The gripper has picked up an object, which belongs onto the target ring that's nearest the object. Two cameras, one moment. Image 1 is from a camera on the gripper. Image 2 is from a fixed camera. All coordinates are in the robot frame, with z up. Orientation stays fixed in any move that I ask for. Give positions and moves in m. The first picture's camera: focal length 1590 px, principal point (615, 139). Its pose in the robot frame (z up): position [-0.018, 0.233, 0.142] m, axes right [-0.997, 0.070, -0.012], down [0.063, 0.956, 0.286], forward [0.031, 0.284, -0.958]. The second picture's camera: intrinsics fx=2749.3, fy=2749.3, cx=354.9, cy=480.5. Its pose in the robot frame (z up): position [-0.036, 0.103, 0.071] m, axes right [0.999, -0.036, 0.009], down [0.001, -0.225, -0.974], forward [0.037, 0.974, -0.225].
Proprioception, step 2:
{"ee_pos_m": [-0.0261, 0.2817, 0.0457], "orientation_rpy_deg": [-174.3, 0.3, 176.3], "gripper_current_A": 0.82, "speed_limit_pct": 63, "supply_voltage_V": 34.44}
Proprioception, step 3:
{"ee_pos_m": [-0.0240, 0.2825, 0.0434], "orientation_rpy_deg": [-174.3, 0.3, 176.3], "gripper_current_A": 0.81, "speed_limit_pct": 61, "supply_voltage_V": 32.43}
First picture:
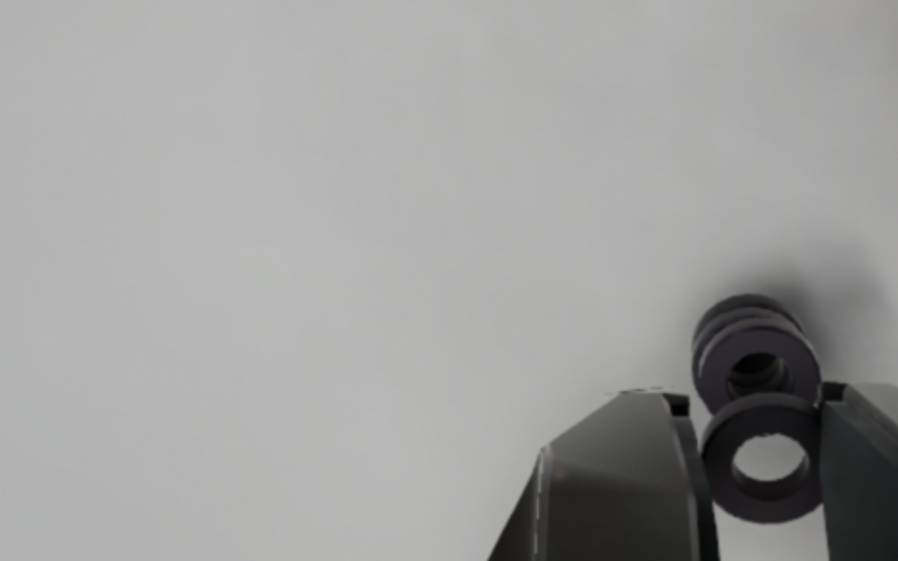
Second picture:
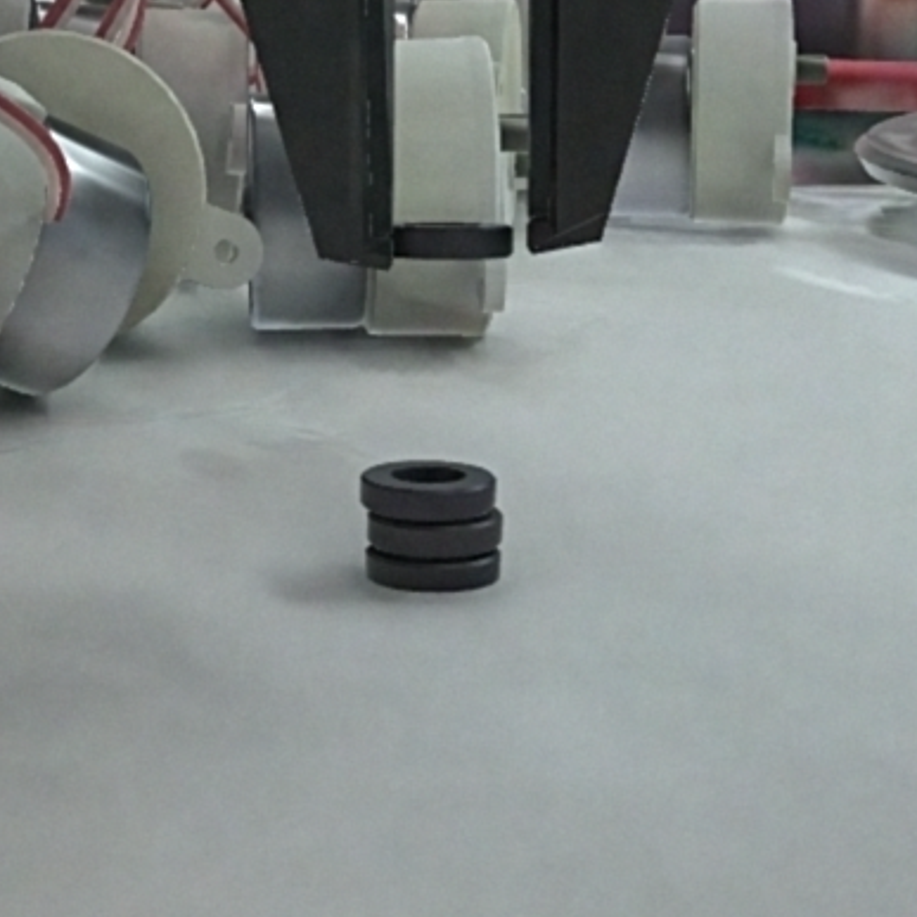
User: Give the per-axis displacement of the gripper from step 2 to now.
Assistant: [0.0021, 0.0008, -0.0023]
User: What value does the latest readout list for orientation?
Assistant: [-174.3, 0.3, 176.3]
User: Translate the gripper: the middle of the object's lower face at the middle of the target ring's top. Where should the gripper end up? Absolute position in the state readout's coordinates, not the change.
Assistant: [-0.0246, 0.2849, 0.0279]
